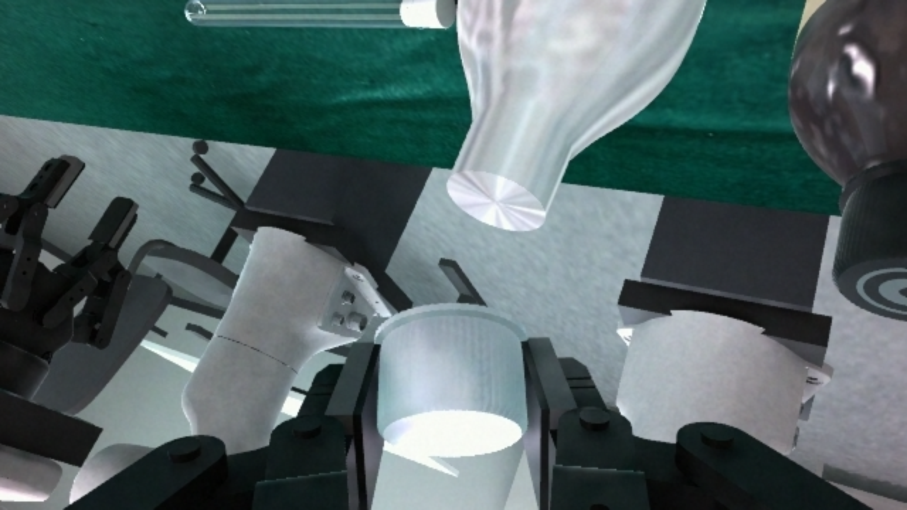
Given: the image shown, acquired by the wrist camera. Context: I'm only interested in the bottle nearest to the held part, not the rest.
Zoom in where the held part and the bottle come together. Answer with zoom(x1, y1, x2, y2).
zoom(250, 140, 620, 510)
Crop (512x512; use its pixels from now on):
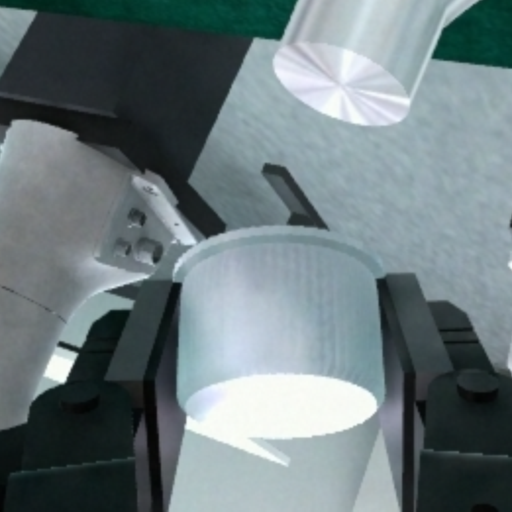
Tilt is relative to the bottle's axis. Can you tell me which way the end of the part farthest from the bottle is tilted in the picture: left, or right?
Right
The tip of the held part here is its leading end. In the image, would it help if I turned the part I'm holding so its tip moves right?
Yes
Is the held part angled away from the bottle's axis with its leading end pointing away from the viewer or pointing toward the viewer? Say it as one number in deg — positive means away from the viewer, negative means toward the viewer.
+14
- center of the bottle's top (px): x=340, y=87
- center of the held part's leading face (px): x=279, y=277
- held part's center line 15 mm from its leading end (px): x=280, y=364
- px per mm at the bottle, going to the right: 5.6
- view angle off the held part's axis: 64°
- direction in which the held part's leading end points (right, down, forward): [-0.01, -0.83, 0.56]
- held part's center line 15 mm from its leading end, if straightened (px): x=244, y=362
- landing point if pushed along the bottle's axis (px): x=354, y=91
